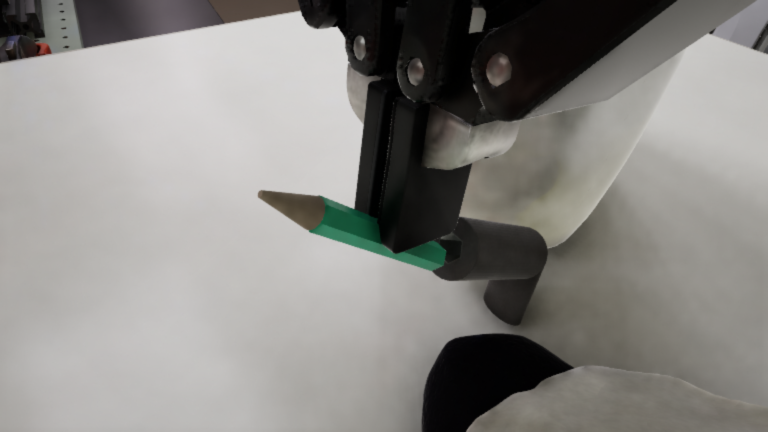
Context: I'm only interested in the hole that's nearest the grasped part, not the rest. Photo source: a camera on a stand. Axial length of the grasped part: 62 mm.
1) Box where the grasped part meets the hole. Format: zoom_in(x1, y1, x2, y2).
zoom_in(390, 200, 490, 300)
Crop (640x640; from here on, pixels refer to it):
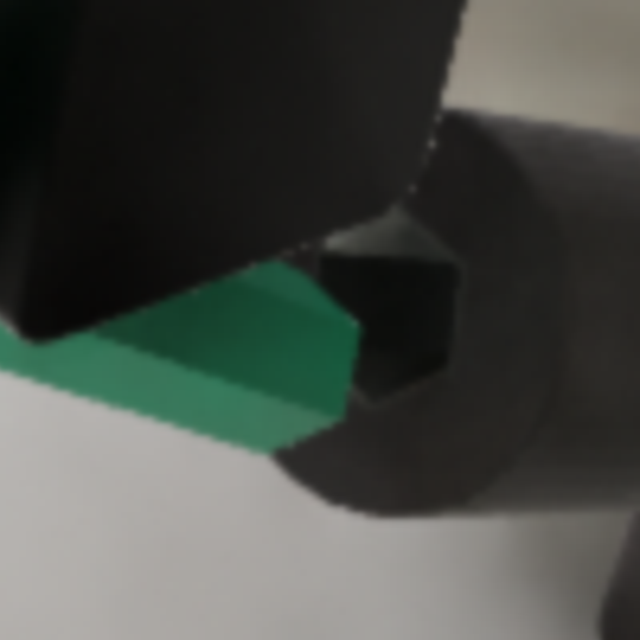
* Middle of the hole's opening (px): (383, 307)
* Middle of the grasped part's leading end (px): (290, 365)
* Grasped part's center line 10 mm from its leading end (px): (161, 319)
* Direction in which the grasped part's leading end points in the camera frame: [0.63, 0.26, 0.73]
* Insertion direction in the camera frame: [0.66, 0.08, 0.75]
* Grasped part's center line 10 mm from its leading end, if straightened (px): (155, 360)
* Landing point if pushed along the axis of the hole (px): (389, 369)
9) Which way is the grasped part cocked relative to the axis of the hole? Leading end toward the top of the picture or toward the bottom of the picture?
Down
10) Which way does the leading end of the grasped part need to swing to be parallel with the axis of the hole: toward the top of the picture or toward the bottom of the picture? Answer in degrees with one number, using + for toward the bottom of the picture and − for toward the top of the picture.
-10
